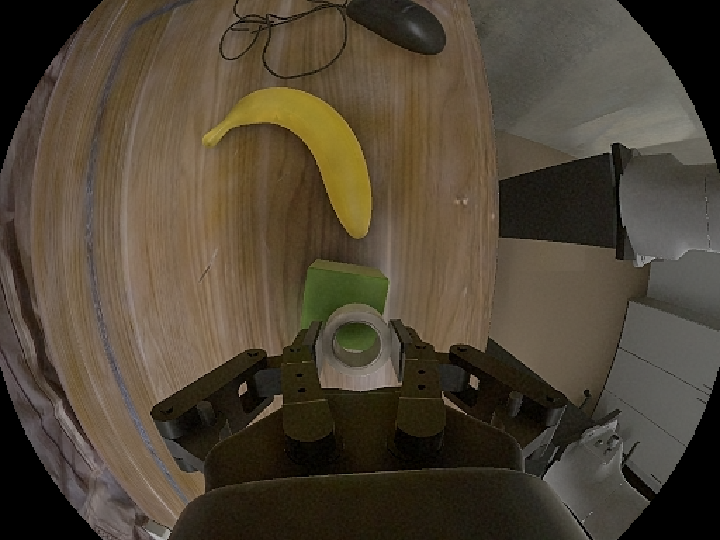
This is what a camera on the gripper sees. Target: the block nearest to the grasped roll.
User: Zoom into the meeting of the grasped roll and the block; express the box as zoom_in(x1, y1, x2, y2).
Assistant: zoom_in(290, 230, 510, 450)
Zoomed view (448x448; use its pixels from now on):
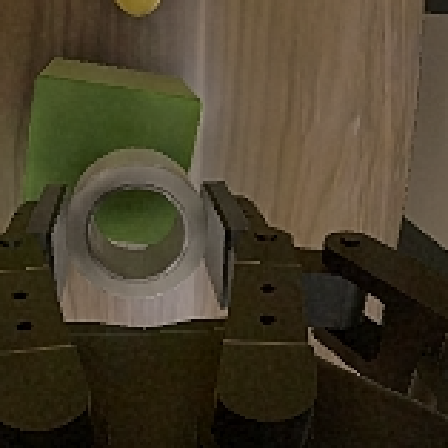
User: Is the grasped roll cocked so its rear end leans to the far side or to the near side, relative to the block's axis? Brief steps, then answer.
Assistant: If it were straight, the grasped roll would be seen about 23° from end-on
It's seen about 17° from end-on
Its rear end leans 23 - 17 = 6° to the near side, so its leading end points to the far side
Answer: near side
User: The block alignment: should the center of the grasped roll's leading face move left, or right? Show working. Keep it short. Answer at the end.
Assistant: Leading end at (134, 209), block at (108, 167)
Gap along the axis ≈ 11.9 mm
Pushed straight on, it lands at (133, 196)
Its miss has a component of 23.8 px right
Scale that way ≈ 3.01 px/mm
Offset = 23.8 / 3.01 = 7.9 mm
Answer: left
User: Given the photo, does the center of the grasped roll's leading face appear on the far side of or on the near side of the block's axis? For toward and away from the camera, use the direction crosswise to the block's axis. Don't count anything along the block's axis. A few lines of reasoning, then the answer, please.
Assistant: Leading end at (134, 209), block at (108, 167)
Gap along the axis ≈ 11.9 mm
Pushed straight on, it lands at (133, 196)
Its miss has a component of 29.8 px to the far side
Scale that way ≈ 2.84 px/mm
Offset = 29.8 / 2.84 = 10.5 mm
Answer: far side
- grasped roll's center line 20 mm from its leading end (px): (136, 231)
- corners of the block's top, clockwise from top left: (35, 74), (204, 100), (174, 250), (18, 228)
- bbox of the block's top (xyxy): [18, 74, 204, 250]
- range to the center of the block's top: 17.2 cm
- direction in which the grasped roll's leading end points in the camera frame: [-0.04, -0.05, 1.00]
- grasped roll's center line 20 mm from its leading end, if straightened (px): (138, 237)
